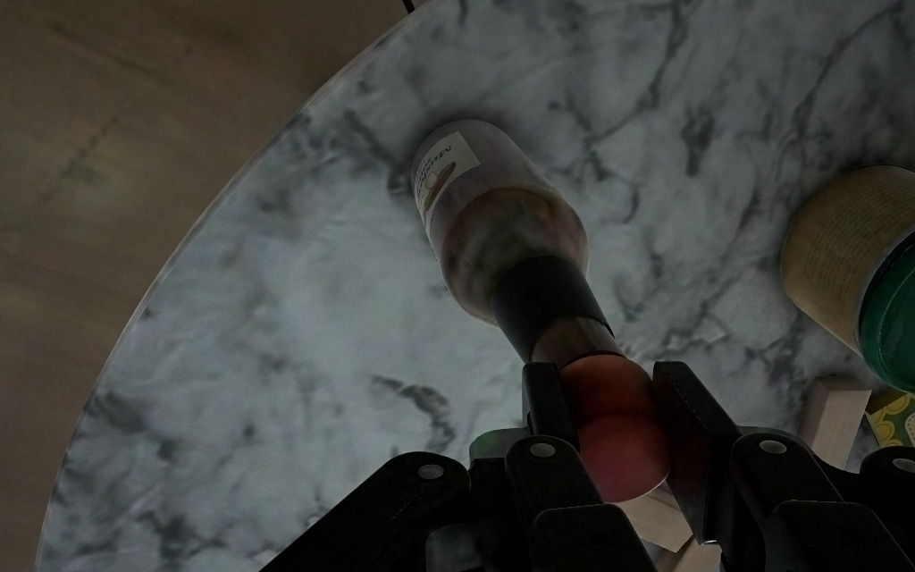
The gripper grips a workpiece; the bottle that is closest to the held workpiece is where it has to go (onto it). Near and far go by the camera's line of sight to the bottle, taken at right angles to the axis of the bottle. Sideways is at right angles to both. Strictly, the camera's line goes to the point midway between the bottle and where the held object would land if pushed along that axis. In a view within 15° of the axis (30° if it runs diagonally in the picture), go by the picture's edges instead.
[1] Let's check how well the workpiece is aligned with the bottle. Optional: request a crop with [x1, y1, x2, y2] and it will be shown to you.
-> [490, 310, 670, 490]
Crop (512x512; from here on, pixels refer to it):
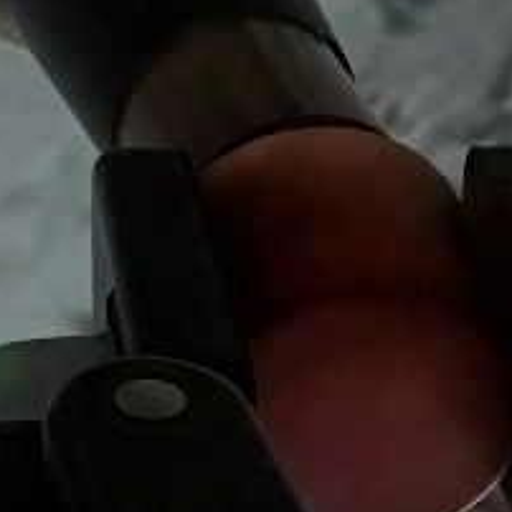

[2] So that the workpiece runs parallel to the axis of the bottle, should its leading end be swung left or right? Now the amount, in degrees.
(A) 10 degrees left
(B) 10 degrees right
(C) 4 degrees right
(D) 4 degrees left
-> A

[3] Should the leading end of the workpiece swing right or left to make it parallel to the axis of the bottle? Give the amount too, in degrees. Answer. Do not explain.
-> Left, 10 degrees

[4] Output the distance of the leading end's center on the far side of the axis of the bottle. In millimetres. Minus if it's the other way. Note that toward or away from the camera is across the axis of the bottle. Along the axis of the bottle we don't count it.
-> -0.3

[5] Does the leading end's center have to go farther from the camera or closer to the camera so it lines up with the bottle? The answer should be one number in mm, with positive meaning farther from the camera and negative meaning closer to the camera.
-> 0.3

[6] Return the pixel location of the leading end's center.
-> [310, 258]

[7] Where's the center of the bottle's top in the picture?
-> [296, 229]

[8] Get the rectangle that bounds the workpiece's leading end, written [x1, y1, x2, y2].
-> [152, 125, 468, 382]

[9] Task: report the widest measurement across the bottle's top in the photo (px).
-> 262 px

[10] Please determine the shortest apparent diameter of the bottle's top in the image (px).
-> 210 px

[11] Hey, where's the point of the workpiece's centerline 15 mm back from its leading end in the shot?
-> [342, 384]

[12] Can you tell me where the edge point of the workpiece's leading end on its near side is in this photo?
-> [242, 142]

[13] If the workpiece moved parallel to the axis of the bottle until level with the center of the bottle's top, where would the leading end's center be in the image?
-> [292, 228]

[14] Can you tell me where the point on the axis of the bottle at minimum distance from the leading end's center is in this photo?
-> [314, 259]
